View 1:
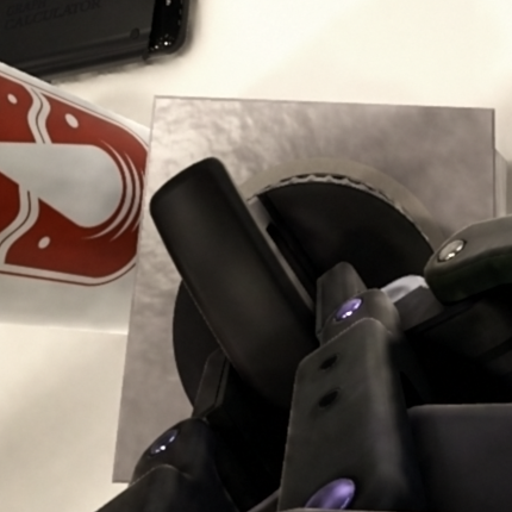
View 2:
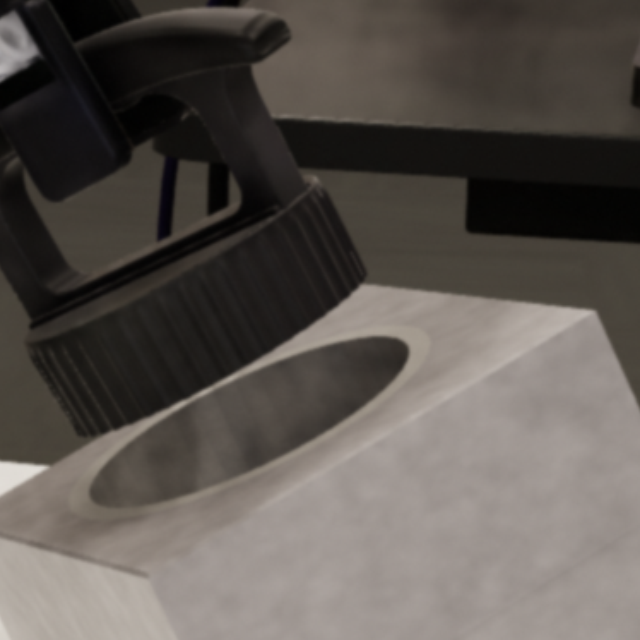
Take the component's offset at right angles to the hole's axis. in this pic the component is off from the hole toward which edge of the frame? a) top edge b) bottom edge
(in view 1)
a
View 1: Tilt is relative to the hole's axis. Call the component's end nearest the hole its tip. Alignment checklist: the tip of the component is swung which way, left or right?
left
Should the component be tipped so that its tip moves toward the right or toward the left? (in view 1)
Its tip should move toward the right.
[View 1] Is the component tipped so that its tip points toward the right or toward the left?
Its tip points toward the left.
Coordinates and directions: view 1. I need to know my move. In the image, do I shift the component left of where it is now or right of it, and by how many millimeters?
Right of it, 0.8 mm
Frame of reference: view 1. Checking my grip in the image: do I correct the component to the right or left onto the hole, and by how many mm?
Right, 0.8 mm
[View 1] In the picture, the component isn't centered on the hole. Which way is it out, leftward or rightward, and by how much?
Leftward, 0.8 mm
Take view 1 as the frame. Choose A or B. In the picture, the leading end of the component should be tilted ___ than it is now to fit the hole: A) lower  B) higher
A
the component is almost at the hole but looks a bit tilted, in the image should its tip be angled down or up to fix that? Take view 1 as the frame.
its tip should be angled down.
